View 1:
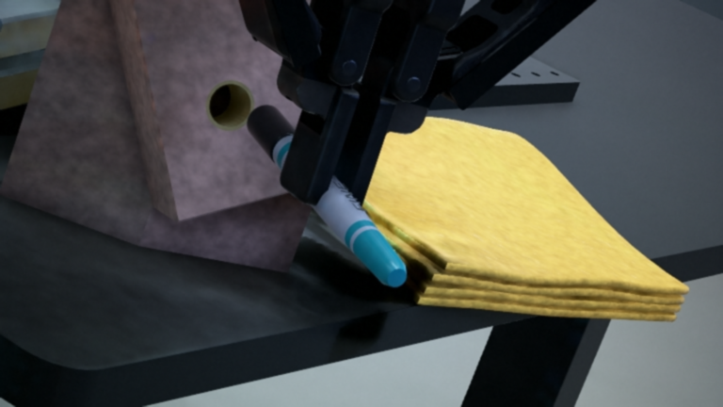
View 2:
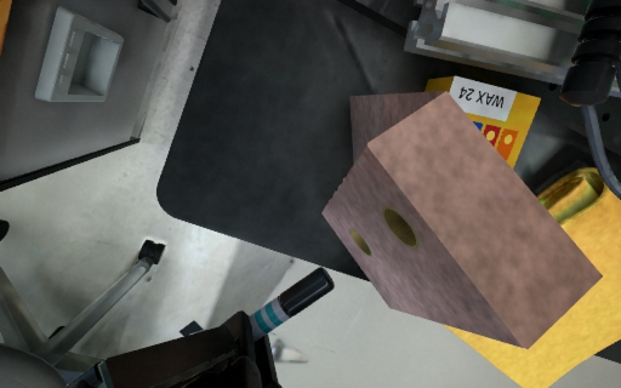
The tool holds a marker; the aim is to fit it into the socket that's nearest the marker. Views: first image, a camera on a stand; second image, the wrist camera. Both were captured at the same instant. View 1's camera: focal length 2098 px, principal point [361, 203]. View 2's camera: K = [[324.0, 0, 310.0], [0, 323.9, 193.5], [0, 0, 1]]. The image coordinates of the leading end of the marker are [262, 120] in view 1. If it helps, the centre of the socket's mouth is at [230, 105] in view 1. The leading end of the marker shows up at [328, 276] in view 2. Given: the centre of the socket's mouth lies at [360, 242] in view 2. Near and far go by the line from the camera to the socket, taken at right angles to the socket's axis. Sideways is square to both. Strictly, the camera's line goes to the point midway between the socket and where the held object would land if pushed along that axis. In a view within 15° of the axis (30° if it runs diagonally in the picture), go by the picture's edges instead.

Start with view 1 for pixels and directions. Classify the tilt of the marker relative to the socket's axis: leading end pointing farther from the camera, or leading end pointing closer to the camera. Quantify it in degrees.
Closer, 9°
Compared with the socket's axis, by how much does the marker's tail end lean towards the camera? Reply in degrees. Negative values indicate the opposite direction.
-9
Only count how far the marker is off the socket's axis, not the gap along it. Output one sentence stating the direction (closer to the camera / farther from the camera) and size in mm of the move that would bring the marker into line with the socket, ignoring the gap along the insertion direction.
Move it 4.8 mm closer to the camera.
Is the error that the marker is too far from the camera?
Yes
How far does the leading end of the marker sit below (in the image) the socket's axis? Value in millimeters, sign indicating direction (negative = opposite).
0.0
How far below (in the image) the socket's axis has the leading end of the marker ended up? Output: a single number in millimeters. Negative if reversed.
0.0
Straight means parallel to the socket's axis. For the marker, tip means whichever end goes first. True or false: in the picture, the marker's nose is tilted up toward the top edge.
True
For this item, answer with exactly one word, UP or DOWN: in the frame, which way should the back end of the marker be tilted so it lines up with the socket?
UP
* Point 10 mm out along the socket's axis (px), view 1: [239, 109]
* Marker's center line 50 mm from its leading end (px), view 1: [317, 183]
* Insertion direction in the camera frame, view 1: [-0.36, -0.18, 0.92]
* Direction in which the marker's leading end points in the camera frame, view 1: [-0.38, -0.43, 0.82]
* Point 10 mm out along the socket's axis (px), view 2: [344, 254]
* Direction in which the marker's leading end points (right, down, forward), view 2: [0.82, -0.58, -0.06]
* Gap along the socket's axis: 22.0 mm
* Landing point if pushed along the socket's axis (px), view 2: [364, 249]
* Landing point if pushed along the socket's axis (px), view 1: [242, 111]
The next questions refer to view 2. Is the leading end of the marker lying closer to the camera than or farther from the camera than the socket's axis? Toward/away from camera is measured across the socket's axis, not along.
Farther
